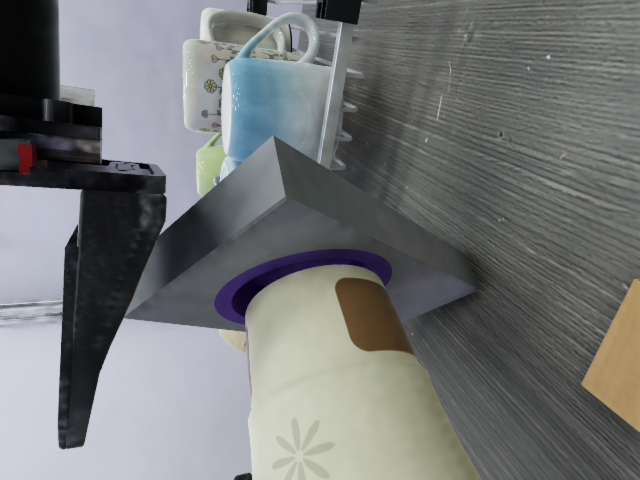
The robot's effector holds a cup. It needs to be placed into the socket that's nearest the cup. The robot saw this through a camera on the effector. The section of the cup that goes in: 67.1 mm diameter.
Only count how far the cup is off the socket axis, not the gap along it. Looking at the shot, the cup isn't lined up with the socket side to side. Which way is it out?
Right
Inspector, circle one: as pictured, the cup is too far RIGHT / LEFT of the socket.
Right
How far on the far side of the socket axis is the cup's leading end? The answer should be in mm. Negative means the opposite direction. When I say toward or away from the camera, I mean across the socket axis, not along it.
-7
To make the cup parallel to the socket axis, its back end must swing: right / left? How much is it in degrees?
Left, 1 degree
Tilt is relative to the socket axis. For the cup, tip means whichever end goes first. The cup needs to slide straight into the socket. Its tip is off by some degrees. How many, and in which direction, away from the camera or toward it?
8 degrees, away from the camera.
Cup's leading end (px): (315, 301)
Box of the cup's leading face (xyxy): [248, 261, 381, 333]
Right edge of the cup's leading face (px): (381, 286)
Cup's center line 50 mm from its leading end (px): (342, 414)
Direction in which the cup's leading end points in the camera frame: [-0.21, -0.77, 0.60]
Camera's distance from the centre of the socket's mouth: 19.1 cm
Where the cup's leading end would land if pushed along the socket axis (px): (312, 286)
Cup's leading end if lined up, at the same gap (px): (308, 308)
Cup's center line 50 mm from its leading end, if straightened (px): (340, 417)
